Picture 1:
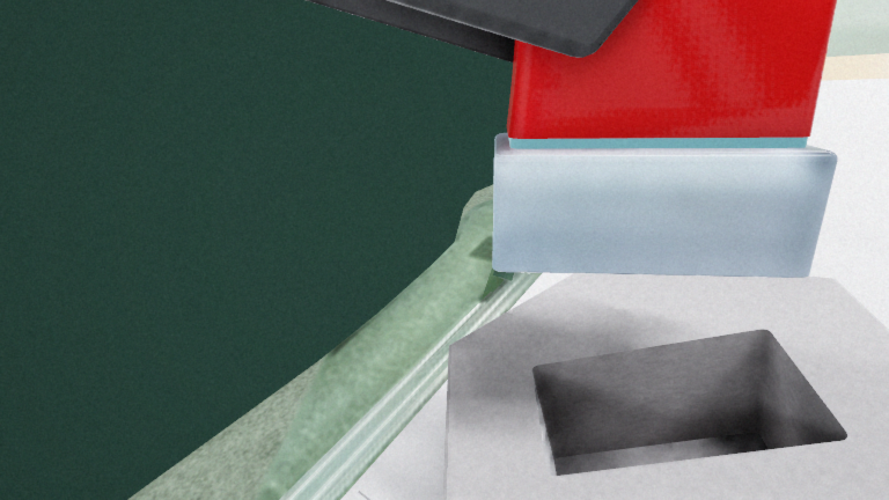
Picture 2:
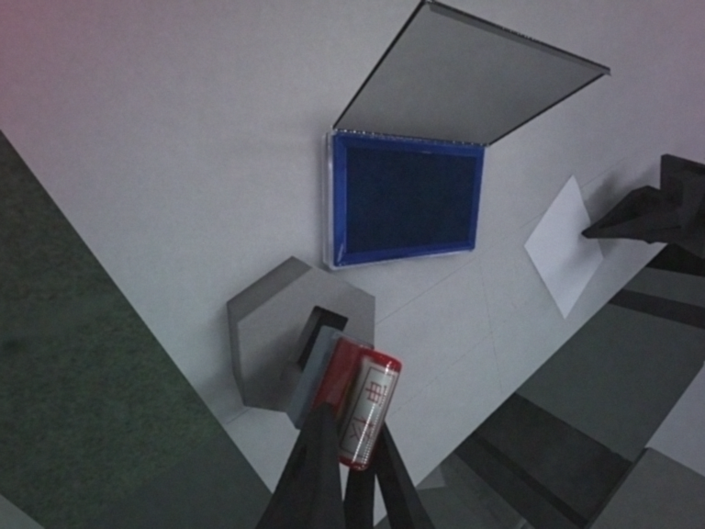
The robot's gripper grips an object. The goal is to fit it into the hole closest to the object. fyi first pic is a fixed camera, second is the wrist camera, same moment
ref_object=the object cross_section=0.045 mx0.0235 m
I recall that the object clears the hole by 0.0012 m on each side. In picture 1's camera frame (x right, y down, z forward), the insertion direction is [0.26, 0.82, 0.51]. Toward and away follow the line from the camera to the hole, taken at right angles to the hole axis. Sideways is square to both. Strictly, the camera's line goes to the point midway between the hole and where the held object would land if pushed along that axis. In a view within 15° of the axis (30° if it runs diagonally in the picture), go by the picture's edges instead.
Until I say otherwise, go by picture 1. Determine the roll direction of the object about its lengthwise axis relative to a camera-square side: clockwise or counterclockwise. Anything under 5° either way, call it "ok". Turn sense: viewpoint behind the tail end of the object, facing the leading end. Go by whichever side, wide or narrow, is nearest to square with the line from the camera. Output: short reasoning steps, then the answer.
Across its leading end, its midline runs from [492, 246] to [770, 250]
Square to the camera, that would run from [497, 235] to [785, 263]
So it's rolled about 15° counterclockwise
Final answer: Counterclockwise
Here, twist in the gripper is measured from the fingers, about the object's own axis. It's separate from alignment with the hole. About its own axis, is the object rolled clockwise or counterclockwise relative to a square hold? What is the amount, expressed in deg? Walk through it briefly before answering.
Across its leading end, its midline runs from [492, 246] to [770, 250]
Square in the fingers, that would run from [492, 246] to [770, 250]
So it's rolled about 0°
Final answer: 0°
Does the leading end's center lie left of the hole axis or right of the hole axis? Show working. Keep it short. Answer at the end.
Leading end at [628, 248], hole at [666, 397]
Gap along the axis ≈ 30.1 mm
Pushed straight in, it lands at [639, 373]
Its miss has a component of 25.2 px left
Scale that way ≈ 5.63 px/mm
Offset = 25.2 / 5.63 = 4.5 mm
Final answer: Left
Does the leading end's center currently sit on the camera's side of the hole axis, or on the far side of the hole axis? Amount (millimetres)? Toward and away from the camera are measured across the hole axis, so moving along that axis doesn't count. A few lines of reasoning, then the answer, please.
Picture 1: leading end at [628, 248], hole at [666, 397]
Picture 2: leading end at [325, 375], hole at [315, 347]
Let g be the gap along the axis, d the offset away from picture 1's camera, and s the offset to the right in picture 1
s ≈ -4.5 mm
In picture 1 it looks 23.6 mm out along the axis: 0.64 g + 0.76 d + 0.03 s = 23.6
In picture 2 it looks 13.7 mm out along the axis: 0.58 g - 0.8 d - 0.16 s = 13.7
Solving: g = 30.3 mm, d = 5.7 mm
Final answer: 5.7 mm to the far side
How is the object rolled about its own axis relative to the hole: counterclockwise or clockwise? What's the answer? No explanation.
Clockwise
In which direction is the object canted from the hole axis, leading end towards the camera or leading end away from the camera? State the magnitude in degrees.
16° towards
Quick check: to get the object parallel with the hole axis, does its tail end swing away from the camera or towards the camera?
Towards
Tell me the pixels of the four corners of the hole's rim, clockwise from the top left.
[531, 366], [767, 328], [851, 439], [547, 477]
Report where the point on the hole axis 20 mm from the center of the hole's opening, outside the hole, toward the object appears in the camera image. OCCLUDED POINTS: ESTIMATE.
[661, 316]
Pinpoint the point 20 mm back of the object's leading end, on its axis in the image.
[641, 125]
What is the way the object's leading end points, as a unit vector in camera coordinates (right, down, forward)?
[0.02, 0.94, 0.34]
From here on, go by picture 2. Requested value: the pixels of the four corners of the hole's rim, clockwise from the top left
[315, 304], [349, 318], [315, 387], [277, 379]
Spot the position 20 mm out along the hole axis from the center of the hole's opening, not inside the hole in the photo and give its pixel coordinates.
[329, 363]
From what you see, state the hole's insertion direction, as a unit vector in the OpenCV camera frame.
[-0.49, -0.21, 0.85]
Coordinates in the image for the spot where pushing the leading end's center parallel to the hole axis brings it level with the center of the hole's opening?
[303, 349]
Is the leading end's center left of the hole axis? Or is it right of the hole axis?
Left
